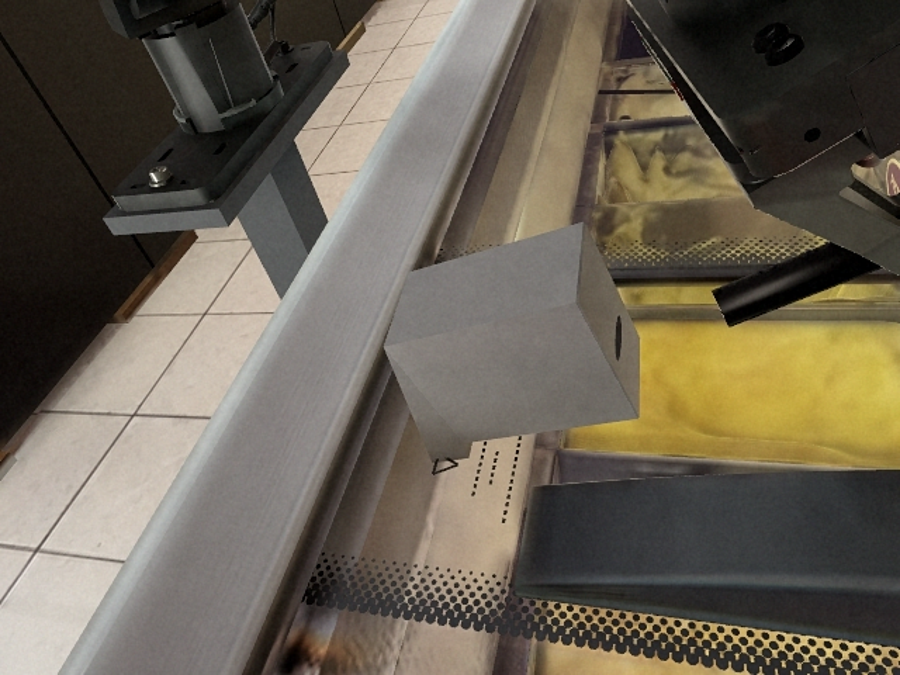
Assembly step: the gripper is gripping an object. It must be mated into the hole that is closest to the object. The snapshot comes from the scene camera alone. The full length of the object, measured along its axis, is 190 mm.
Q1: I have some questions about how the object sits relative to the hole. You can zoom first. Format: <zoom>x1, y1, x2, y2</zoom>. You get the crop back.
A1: <zoom>560, 160, 890, 490</zoom>
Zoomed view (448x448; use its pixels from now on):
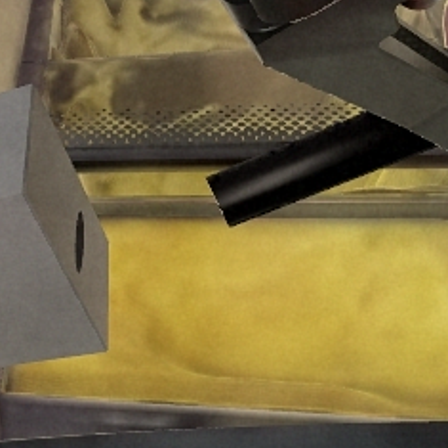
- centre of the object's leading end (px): [217, 201]
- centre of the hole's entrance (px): [79, 241]
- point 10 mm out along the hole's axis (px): [125, 232]
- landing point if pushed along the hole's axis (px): [80, 230]
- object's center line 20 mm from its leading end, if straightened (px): [322, 179]

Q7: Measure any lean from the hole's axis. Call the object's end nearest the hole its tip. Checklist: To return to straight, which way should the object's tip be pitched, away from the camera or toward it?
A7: The tip should be pitched 8° away from the camera.

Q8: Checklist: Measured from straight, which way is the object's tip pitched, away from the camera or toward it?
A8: The tip is pitched 8° toward the camera.

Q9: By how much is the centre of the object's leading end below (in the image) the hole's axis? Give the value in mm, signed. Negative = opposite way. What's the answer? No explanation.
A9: -2.4

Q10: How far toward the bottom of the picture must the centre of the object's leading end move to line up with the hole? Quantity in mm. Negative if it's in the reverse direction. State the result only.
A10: 2.4

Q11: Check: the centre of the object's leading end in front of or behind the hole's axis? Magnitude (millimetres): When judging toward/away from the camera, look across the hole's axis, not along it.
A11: behind, 2.5 mm
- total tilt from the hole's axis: 14 degrees
